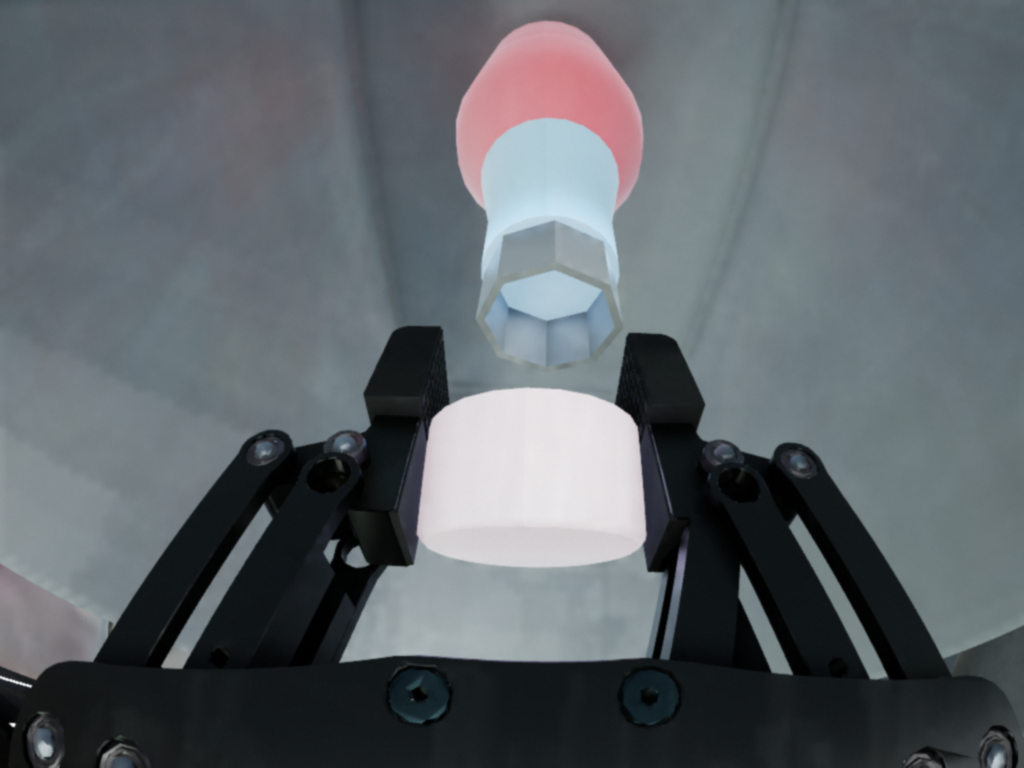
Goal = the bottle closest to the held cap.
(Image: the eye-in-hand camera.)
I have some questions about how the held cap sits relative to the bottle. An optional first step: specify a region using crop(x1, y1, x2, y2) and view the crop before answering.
crop(280, 160, 750, 630)
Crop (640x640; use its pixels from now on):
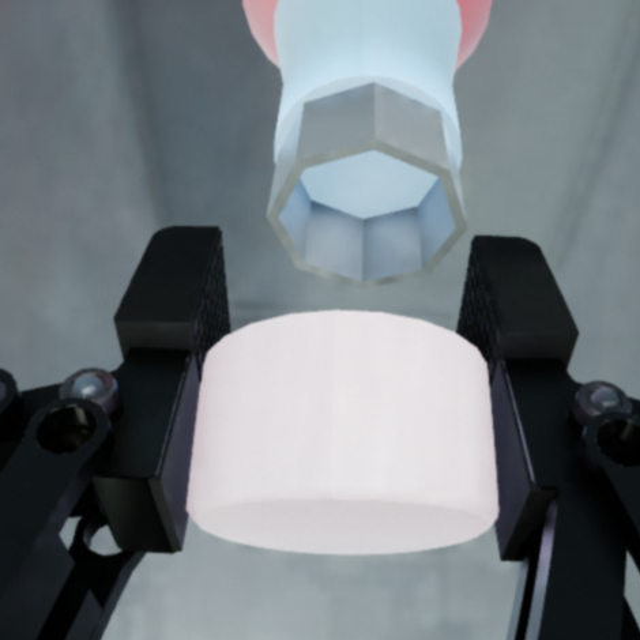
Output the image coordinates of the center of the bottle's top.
(368, 221)
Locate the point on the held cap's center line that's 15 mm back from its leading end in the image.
(342, 523)
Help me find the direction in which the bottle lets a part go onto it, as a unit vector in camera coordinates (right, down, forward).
[0.06, -0.76, 0.64]
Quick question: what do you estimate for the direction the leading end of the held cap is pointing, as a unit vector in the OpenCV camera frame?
[0.03, -0.86, 0.52]
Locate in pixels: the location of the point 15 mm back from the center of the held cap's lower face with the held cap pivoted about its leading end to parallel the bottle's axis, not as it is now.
(338, 516)
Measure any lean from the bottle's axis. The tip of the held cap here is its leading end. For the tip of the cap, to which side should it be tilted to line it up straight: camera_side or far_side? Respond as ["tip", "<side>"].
["tip", "far_side"]
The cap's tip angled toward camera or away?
toward
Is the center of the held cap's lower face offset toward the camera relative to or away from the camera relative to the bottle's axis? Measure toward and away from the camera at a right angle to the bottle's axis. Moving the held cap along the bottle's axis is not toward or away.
Away
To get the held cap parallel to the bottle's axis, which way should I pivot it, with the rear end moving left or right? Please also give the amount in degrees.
Left, 1°
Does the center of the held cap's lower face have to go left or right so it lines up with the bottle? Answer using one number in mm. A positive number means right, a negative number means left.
2.1
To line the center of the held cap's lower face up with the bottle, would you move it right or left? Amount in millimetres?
Right, 2.1 mm
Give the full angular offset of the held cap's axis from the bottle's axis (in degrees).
9°
